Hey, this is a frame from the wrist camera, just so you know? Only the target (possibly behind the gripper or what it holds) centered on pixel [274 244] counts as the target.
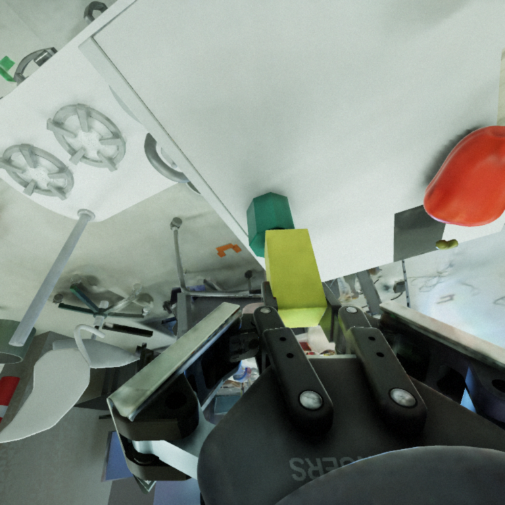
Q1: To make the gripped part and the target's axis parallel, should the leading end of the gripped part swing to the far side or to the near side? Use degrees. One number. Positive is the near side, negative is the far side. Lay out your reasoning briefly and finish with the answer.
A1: Leading end at (284, 242)
50 mm back along its center line: (295, 303)
If it were straight, that would be at (296, 303)
The difference has a component of 0.1 px to the near side
At about 0.69 px/mm, that's 0.1 / 0.69 = 0.1 mm
Its back end leans asin(0.1 / 50) = 0° that way
So: 0
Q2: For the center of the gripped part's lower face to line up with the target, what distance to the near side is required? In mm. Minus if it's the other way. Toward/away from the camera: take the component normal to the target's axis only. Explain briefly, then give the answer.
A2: Leading end at (284, 242), target at (274, 244)
Gap along the axis ≈ 4.1 mm
Pushed straight on, it lands at (283, 238)
Its miss has a component of 4.7 px to the near side
Scale that way ≈ 0.83 px/mm
Offset = 4.7 / 0.83 = 5.7 mm
So: -5.7
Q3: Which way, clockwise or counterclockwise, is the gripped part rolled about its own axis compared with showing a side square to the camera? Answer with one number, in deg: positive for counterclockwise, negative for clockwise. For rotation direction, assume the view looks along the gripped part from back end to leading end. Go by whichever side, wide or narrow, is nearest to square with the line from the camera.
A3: -12
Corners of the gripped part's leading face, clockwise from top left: (265, 229), (307, 227), (301, 253), (264, 255)
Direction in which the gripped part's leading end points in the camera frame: [-0.05, -0.79, 0.61]
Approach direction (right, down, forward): [-0.07, -0.79, 0.61]
